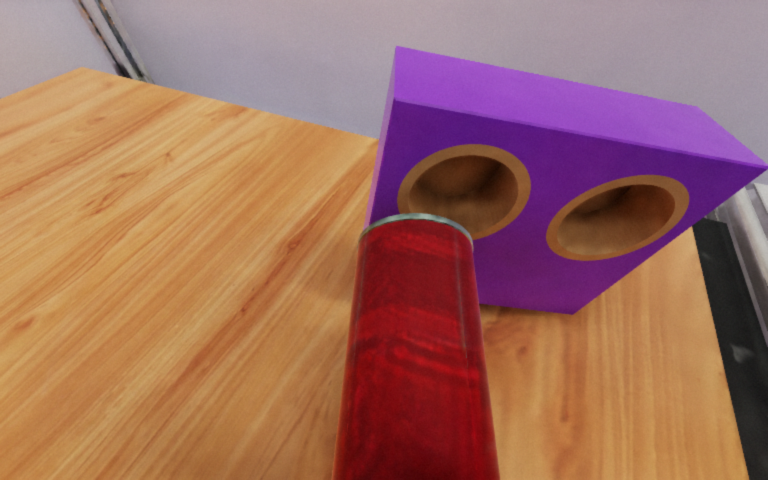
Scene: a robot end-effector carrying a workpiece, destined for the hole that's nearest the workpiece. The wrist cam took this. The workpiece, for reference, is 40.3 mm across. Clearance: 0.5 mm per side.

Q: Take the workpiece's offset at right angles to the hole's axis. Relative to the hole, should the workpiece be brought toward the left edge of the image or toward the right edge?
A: It should be brought toward the right edge.

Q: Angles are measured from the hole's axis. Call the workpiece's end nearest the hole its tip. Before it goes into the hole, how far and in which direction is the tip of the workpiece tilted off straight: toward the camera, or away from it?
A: 6.2° toward the camera

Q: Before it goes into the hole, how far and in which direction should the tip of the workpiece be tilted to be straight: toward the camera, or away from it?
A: 6.2° away from the camera

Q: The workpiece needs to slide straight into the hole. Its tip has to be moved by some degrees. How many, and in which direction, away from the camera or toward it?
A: 6.2 degrees, away from the camera.

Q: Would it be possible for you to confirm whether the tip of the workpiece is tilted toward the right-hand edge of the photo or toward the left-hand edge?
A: It is tilted toward the right-hand edge.

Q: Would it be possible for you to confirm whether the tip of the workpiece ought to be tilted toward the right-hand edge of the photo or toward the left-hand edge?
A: It ought to be tilted toward the left-hand edge.
